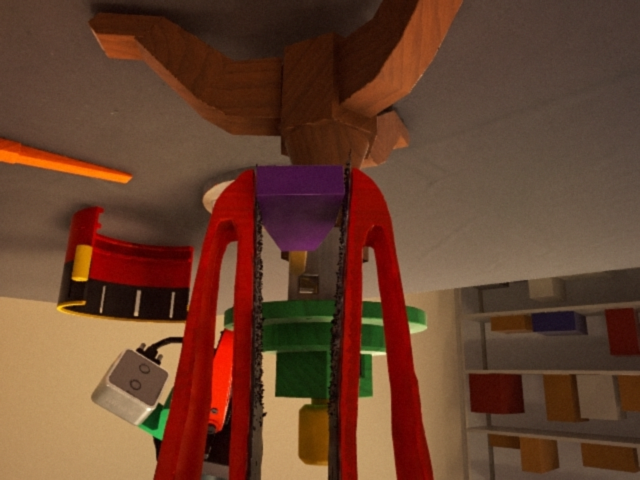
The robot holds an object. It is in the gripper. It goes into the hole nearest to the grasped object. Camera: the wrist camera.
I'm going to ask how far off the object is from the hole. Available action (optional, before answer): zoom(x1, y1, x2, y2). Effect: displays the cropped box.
zoom(260, 210, 360, 310)
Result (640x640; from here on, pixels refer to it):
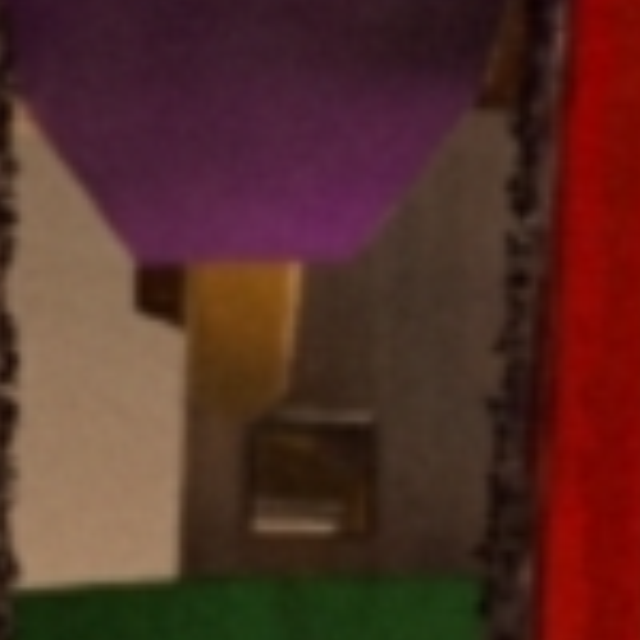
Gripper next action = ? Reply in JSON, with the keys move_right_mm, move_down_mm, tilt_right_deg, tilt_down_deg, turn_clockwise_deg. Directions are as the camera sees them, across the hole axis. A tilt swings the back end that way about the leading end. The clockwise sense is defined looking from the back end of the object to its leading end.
{"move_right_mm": 3.8, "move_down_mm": 4.9, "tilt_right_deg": 1, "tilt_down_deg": 0, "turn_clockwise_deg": 3}
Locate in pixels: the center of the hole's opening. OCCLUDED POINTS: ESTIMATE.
(309, 474)
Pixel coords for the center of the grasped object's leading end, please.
(236, 376)
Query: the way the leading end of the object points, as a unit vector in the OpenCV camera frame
[-0.05, 0.28, 0.96]
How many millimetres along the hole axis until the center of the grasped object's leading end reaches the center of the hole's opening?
Can't tell exactly when looking along the axis: about 0 to 7 mm. A look from the side would help.
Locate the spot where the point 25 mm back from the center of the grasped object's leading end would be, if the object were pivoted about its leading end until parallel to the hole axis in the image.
(251, 253)
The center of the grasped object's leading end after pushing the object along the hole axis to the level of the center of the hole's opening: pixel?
(235, 379)
